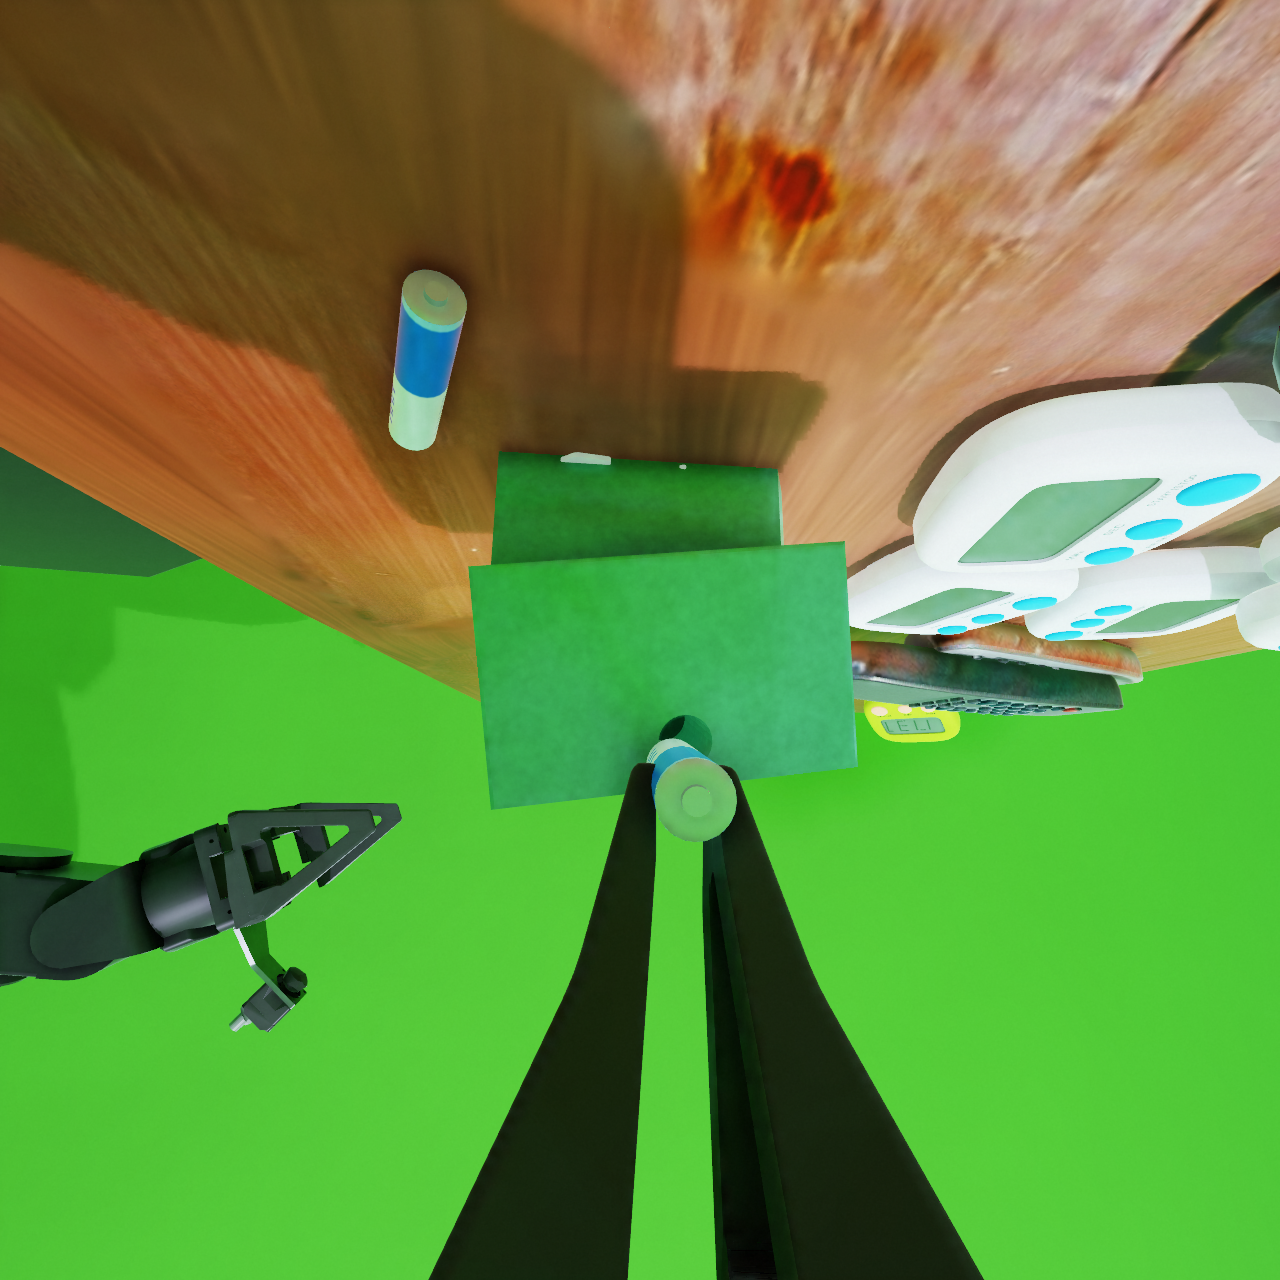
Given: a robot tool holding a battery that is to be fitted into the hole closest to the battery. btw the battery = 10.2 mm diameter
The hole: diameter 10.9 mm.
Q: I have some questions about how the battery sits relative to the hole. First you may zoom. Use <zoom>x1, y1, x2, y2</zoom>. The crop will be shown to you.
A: <zoom>570, 680, 810, 920</zoom>
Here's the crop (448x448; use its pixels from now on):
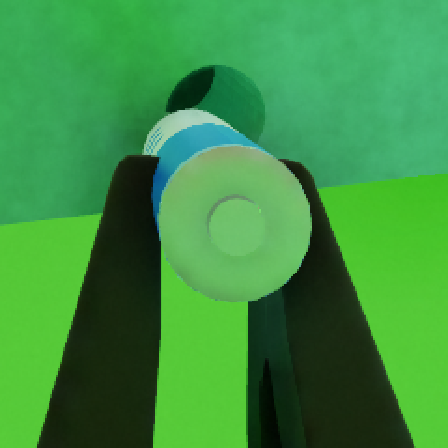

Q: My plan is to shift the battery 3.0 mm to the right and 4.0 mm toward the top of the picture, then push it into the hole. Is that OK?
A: Not yet. Tilt the battery's back end 7 degrees to the right and 9 degrees toward the bottom of the picture, pivoting on its leading end. Then make that move, and push it straight in.
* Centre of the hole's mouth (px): [215, 116]
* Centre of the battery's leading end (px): [190, 158]
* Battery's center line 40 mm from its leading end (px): [228, 215]
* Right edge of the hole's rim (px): [265, 114]
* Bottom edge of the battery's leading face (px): [191, 208]
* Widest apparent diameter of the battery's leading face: 99 px
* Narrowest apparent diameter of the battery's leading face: 97 px
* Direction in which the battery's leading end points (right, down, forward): [-0.01, 0.10, 0.99]
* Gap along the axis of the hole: 1.8 mm
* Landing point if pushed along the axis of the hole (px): [187, 154]
